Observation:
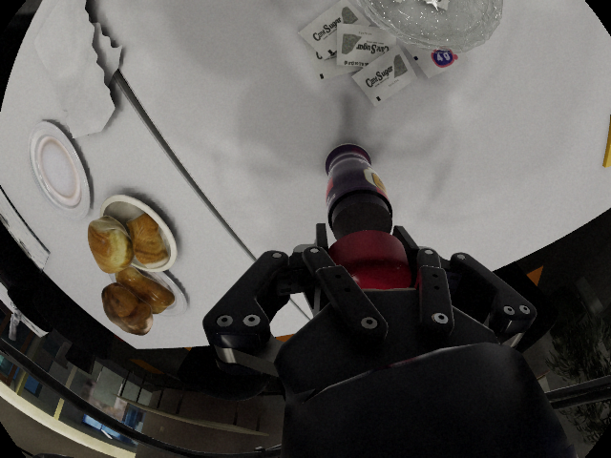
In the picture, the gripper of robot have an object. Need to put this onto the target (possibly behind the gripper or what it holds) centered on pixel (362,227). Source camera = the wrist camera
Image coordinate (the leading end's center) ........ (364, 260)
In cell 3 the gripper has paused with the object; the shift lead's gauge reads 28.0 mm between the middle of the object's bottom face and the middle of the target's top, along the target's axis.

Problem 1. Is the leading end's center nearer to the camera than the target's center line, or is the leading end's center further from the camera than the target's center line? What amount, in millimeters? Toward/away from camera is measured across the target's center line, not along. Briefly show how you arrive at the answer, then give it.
Leading end at (364, 260), target at (362, 227)
Gap along the axis ≈ 28.0 mm
Pushed straight on, it lands at (359, 232)
Its miss has a component of 3.7 px further from the camera
Scale that way ≈ 1.12 px/mm
Offset = 3.7 / 1.12 = 3.3 mm
So: 3.3 mm further
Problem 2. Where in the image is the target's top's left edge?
(333, 233)
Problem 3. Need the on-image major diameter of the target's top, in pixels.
60
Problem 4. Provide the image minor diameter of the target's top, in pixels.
47
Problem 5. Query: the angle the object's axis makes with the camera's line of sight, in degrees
49
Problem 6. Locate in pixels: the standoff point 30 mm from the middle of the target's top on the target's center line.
(369, 258)
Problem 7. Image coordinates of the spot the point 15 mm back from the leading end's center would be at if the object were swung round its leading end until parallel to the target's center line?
(367, 279)
